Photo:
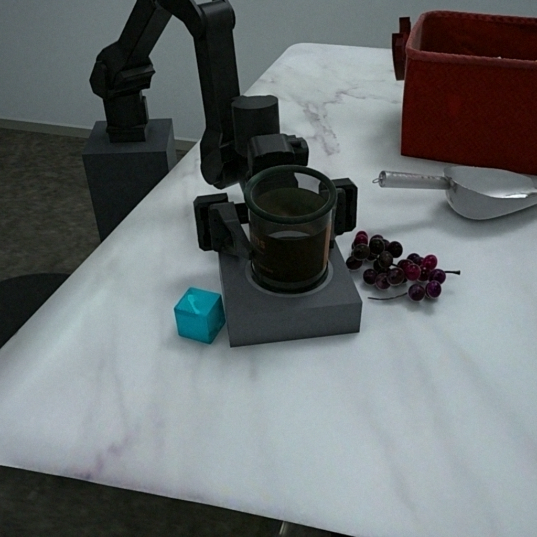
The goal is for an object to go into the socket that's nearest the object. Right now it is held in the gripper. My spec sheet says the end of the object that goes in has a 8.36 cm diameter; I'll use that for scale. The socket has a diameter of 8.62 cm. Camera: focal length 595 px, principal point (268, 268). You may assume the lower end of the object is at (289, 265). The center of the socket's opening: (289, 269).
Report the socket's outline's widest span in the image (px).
79 px
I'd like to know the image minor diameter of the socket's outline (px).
47 px
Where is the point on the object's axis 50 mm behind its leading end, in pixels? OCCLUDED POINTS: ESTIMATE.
(289, 230)
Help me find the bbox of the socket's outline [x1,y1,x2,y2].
[249, 247, 328, 294]
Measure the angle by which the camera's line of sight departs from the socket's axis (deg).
53°
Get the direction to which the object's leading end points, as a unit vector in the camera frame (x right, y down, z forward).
[0.02, 0.72, 0.70]
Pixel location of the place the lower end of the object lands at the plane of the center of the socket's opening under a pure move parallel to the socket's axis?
(289, 269)
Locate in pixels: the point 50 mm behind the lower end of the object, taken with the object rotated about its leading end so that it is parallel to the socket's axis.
(289, 226)
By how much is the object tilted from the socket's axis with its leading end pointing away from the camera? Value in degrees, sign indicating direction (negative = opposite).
8
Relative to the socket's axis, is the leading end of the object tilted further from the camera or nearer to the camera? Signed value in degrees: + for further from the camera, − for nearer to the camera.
8
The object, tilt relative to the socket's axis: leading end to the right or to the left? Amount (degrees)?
0°
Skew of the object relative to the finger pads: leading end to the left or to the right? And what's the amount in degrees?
right, 1°
